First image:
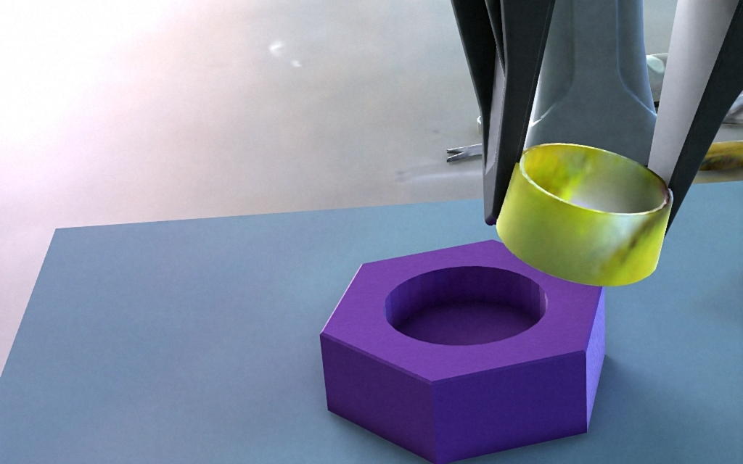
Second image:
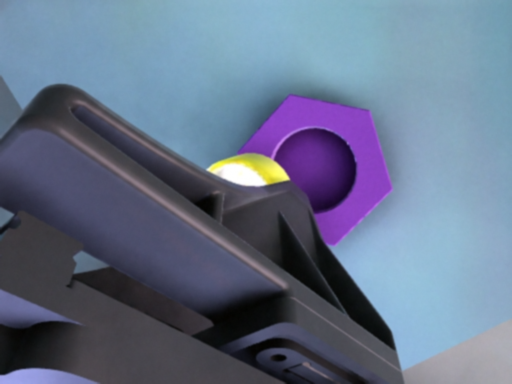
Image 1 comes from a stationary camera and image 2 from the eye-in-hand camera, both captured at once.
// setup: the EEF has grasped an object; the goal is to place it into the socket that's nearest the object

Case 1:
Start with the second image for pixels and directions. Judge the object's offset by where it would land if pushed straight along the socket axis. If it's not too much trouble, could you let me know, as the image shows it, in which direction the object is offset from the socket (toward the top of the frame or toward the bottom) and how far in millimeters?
Toward the bottom of the frame, 11.3 mm
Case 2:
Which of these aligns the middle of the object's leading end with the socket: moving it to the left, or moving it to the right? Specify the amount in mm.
24.2 mm right
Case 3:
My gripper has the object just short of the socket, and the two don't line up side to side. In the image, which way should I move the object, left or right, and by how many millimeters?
Right, 24.2 mm
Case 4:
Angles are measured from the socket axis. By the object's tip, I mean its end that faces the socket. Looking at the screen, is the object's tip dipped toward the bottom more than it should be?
No
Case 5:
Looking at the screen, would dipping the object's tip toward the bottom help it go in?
Yes
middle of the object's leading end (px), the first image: (575, 245)
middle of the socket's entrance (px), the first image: (465, 303)
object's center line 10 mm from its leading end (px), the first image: (586, 207)
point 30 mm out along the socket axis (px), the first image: (458, 191)
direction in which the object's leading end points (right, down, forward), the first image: [-0.17, 0.87, 0.47]
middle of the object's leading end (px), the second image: (253, 197)
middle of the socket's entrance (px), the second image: (312, 170)
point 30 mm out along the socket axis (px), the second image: (307, 172)
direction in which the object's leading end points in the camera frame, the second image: [0.42, -0.17, 0.89]
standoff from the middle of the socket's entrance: 15.5 mm
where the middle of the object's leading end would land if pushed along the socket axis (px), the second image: (260, 194)
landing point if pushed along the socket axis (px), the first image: (576, 302)
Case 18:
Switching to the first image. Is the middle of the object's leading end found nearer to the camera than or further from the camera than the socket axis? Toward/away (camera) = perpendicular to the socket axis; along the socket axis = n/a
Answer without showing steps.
nearer
